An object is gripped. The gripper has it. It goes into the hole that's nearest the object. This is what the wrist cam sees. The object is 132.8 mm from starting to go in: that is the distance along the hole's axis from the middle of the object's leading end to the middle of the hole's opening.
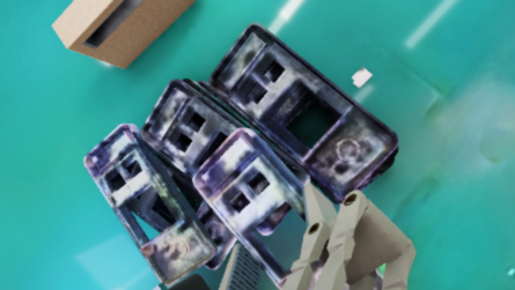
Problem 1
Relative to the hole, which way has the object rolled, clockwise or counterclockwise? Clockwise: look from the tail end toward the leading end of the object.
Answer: counterclockwise
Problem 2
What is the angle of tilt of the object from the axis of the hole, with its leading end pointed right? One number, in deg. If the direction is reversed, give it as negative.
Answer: -6
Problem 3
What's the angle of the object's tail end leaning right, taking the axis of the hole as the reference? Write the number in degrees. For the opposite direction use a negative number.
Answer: 6
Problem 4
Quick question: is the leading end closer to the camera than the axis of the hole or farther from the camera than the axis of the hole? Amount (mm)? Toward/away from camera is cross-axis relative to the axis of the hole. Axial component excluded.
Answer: 15.1 mm closer
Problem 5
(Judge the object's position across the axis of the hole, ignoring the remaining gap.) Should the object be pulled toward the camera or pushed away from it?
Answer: pushed
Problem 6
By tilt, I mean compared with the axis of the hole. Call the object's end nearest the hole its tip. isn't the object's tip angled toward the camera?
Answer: no
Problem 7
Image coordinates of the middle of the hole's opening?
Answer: (115, 19)
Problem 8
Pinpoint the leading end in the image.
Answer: (217, 152)
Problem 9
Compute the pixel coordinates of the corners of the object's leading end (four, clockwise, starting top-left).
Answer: (238, 126), (245, 126), (199, 174), (191, 176)
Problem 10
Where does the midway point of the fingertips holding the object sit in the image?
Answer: (280, 224)
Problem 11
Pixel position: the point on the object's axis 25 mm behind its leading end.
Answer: (241, 179)
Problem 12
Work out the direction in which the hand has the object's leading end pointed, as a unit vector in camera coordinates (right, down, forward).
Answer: [-0.65, -0.74, 0.17]
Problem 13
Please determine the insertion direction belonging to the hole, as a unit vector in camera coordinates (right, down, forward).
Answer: [-0.57, -0.82, 0.07]
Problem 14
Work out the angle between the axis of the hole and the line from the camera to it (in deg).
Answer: 52
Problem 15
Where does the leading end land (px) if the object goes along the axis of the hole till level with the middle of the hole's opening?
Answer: (114, 2)
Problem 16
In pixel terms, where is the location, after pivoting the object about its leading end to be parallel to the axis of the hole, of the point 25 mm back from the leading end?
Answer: (238, 181)
